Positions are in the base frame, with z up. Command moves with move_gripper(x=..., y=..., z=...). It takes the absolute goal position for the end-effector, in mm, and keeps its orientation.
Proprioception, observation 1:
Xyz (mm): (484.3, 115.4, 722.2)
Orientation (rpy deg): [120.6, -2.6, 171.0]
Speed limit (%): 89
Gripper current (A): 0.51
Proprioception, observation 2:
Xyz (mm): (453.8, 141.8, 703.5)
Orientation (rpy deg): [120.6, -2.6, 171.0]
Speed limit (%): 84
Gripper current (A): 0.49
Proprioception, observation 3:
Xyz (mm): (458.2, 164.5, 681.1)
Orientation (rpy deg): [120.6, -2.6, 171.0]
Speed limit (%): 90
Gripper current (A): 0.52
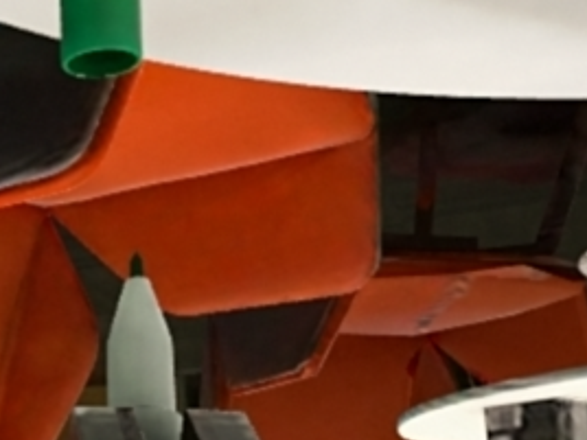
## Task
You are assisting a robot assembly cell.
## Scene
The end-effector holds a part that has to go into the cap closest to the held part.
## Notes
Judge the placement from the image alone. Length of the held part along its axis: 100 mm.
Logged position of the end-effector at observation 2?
(453.8, 141.8, 703.5)
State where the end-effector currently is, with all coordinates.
(458.2, 164.5, 681.1)
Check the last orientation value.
[120.6, -2.6, 171.0]
